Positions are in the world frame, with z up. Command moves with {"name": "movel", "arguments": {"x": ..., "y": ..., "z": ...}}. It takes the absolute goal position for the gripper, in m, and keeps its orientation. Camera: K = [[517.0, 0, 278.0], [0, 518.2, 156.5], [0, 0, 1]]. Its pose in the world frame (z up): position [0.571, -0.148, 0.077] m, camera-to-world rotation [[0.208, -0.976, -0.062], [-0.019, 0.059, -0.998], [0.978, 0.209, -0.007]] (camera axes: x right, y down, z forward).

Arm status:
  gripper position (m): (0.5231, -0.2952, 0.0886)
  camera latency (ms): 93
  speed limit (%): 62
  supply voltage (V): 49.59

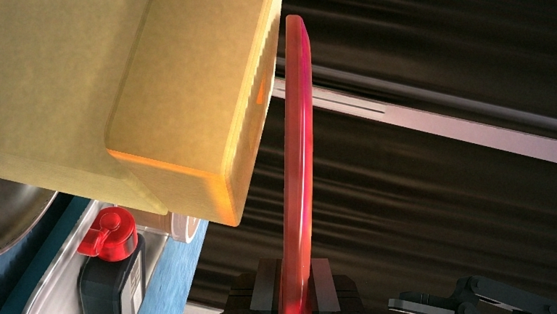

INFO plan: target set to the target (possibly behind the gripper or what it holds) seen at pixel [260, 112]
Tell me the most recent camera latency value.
93 ms
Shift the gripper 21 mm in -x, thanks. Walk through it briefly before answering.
Now at (0.5231, -0.2952, 0.0886)
Move by (-0.0210, 0.0000, 0.0000)
x: 0.5231 - 0.0210 = 0.5021
y: -0.2952 + 0.0000 = -0.2952
z: 0.0886 + 0.0000 = 0.0886
Answer: {"name": "movel", "arguments": {"x": 0.5021, "y": -0.2952, "z": 0.0886}}
